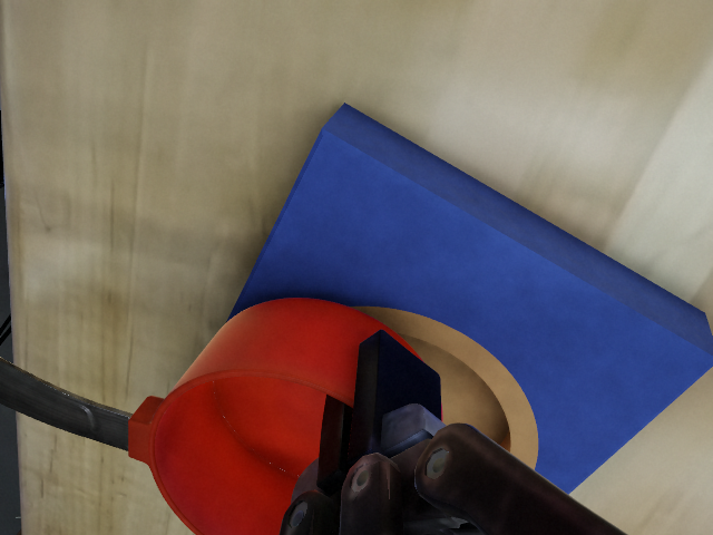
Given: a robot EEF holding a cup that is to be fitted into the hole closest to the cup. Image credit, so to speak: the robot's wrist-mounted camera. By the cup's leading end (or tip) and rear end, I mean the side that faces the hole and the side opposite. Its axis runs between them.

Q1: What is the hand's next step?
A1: Shift the cup 20.8 mm to the right and 6.8 mm away from the viewer. Then push it straight in.
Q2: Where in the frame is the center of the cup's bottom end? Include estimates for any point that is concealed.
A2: (322, 396)
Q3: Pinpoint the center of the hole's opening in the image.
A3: (385, 431)
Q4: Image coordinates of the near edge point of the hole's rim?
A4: (423, 340)
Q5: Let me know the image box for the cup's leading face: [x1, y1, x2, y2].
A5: [210, 294, 441, 483]
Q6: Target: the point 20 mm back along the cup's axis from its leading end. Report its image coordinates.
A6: (301, 446)
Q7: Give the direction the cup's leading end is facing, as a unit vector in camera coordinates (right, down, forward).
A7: [0.24, -0.49, 0.84]
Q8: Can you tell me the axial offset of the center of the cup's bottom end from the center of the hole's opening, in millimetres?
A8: 3.4
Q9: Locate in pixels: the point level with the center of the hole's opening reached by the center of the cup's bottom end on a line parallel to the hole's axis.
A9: (325, 389)
